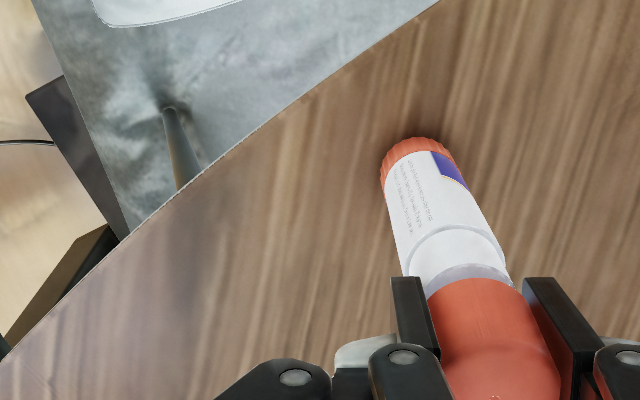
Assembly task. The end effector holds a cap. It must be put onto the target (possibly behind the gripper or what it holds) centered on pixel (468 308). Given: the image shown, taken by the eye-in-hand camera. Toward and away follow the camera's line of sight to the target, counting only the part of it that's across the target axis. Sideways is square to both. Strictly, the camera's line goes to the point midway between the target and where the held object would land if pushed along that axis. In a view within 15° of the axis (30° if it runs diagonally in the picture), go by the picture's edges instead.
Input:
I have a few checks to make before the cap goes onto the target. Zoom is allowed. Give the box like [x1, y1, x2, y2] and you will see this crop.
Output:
[360, 180, 580, 400]
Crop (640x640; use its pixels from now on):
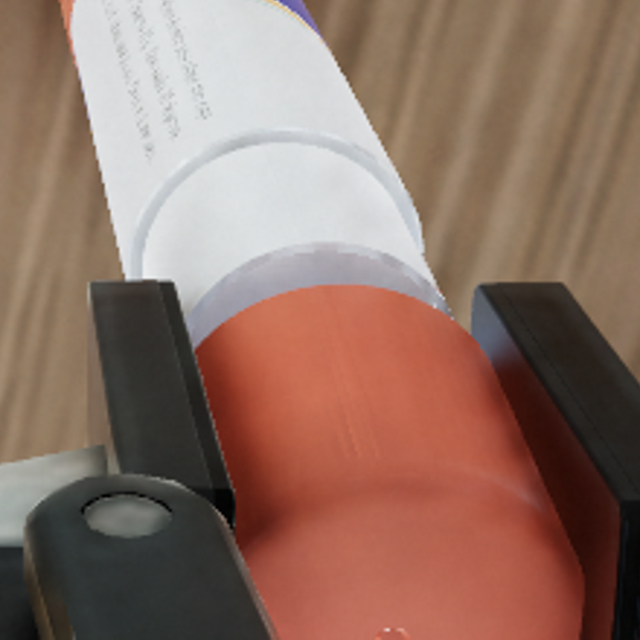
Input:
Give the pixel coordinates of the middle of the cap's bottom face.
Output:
[331, 435]
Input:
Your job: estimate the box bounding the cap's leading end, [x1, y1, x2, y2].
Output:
[159, 283, 506, 579]
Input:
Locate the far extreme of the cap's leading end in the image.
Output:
[383, 571]
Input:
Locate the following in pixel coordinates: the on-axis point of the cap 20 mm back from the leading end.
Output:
[377, 590]
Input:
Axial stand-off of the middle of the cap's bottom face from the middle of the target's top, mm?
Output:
4.7 mm
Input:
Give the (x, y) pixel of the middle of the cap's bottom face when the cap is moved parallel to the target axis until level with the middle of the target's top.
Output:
[320, 404]
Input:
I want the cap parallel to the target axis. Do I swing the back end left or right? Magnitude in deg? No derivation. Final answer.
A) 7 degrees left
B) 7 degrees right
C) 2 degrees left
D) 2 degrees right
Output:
D
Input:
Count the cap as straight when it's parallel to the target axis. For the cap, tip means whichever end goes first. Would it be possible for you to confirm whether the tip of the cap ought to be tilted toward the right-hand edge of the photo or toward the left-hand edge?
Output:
It ought to be tilted toward the left-hand edge.
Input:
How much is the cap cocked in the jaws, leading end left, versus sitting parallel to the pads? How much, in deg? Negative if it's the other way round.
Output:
-1
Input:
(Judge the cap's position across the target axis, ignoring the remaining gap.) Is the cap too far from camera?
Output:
Yes
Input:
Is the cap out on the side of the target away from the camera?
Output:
Yes
